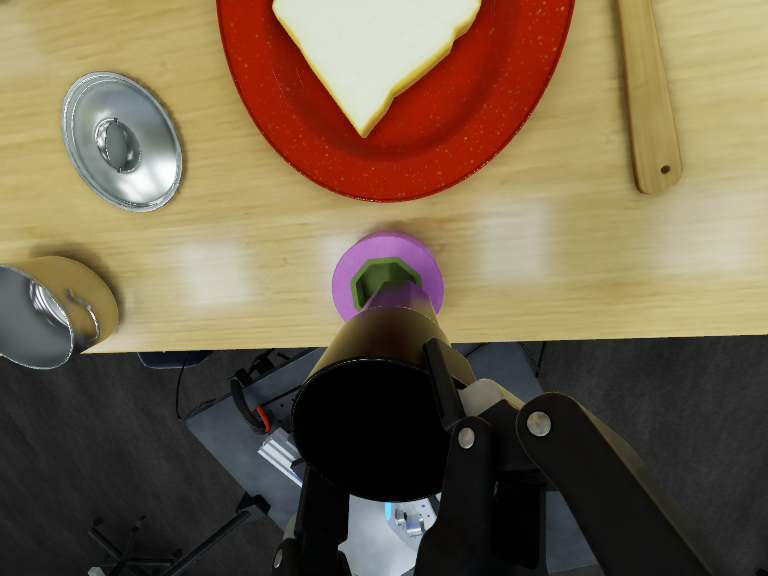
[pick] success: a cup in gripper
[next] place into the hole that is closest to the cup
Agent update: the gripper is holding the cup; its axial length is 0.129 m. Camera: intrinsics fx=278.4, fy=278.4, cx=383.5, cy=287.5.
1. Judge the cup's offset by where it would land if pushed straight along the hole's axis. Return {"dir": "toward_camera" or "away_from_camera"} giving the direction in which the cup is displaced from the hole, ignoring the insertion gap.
{"dir": "away_from_camera"}
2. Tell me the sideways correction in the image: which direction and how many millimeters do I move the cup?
Left, 14.1 mm
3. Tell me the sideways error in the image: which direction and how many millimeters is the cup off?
Right, 14.1 mm
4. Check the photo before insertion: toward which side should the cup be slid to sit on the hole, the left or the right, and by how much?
The left, 14.1 mm
